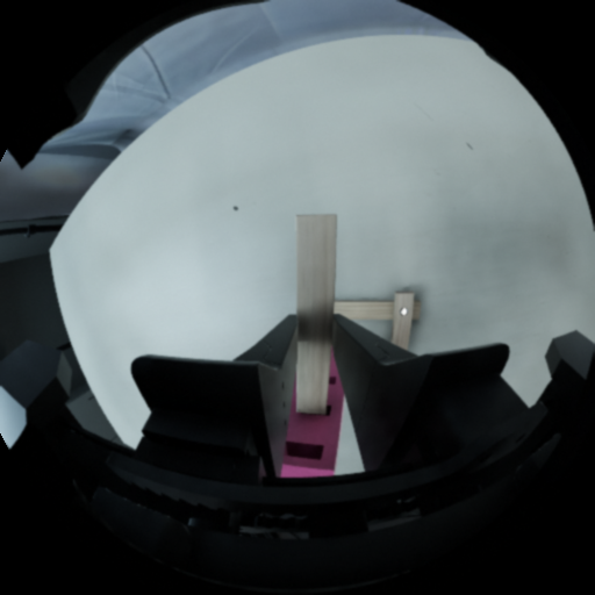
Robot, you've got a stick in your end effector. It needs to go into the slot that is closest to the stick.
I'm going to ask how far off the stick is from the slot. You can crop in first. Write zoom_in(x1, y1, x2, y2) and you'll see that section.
zoom_in(240, 320, 360, 440)
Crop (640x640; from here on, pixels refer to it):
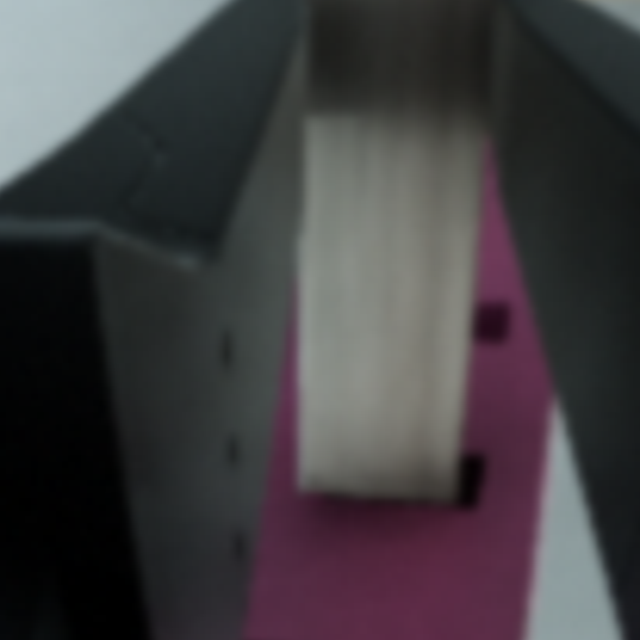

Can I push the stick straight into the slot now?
Not yet. Swing the stick's rear end 4.0 degrees to the left and 3.9 degrees away from the viewer, pivoting on its leading end. Twist it 7.6 degrees clockwise, as seen from its rear end. Move the stick 2 mm to the right and 2 mm away from the viewer. Then push it straight in.

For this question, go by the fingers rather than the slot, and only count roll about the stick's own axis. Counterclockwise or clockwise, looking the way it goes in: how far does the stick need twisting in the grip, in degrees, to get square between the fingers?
counterclockwise, 6.6 degrees

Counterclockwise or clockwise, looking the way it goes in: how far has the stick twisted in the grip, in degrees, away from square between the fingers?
clockwise, 6.6 degrees
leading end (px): (379, 481)
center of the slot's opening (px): (394, 475)
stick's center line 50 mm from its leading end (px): (394, 109)
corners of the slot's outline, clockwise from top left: (317, 442), (487, 454), (477, 509), (297, 494)
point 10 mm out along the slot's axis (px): (391, 411)
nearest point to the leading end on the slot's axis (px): (393, 468)
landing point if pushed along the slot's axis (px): (380, 487)
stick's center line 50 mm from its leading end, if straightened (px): (357, 95)
